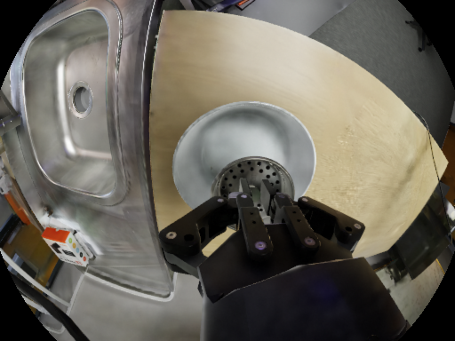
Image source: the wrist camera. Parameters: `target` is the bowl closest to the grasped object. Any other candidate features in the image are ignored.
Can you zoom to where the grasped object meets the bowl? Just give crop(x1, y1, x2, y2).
crop(180, 40, 450, 310)
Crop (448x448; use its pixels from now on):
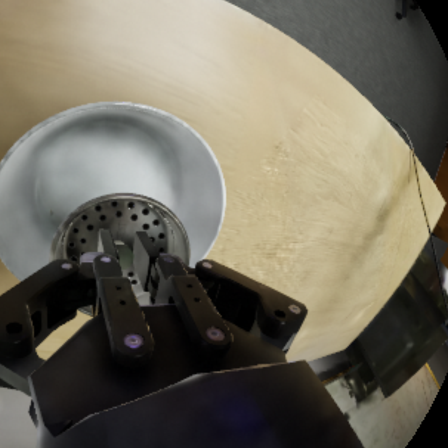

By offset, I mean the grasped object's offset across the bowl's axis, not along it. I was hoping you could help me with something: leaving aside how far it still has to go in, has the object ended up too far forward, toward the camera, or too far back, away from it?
forward

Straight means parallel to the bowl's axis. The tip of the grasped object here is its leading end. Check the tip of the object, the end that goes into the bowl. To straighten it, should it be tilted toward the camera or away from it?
Toward the camera

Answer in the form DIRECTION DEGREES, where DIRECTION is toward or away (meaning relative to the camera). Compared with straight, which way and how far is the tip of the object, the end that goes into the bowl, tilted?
away 13
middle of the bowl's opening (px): [111, 228]
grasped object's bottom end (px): [117, 247]
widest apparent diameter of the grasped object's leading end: 102 px
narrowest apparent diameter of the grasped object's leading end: 92 px
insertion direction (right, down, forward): [-0.02, -0.52, 0.85]
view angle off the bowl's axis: 35 degrees
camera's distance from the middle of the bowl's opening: 19.7 cm
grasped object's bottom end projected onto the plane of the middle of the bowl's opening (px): [112, 224]
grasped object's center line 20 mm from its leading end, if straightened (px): [122, 268]
